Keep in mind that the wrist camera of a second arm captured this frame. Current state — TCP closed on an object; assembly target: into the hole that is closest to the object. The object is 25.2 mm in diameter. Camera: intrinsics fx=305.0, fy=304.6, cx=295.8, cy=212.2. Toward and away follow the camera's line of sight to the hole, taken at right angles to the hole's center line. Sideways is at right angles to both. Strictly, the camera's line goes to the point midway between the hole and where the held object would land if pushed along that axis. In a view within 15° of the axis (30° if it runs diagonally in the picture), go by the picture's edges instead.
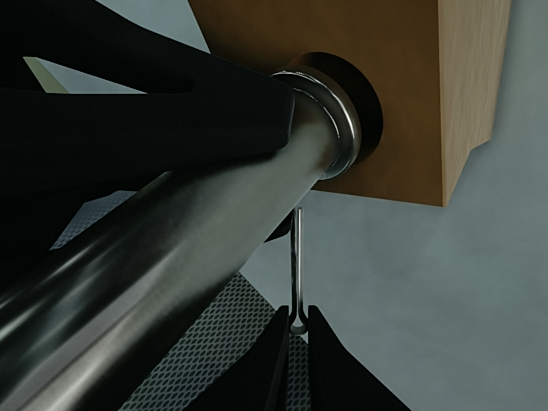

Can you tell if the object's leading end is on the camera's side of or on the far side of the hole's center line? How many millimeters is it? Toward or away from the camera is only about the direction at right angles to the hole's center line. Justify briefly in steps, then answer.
Leading end at (308, 124), hole at (324, 116)
Gap along the axis ≈ 8.4 mm
Pushed straight in, it lands at (327, 107)
Its miss has a component of 7.7 px towards the camera
Scale that way ≈ 3.41 px/mm
Offset = 7.7 / 3.41 = 2.3 mm
=> 2.3 mm to the camera's side
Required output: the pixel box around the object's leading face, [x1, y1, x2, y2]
[261, 63, 362, 173]
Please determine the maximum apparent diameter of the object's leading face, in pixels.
120
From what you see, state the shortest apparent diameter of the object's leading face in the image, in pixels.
88
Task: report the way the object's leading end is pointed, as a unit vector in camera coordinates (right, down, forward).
[0.54, -0.64, 0.55]
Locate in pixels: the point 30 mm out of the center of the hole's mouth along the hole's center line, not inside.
(245, 192)
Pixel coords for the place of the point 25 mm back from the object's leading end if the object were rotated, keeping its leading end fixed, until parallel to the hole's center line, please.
(232, 195)
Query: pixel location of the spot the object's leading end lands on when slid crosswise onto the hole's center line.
(306, 134)
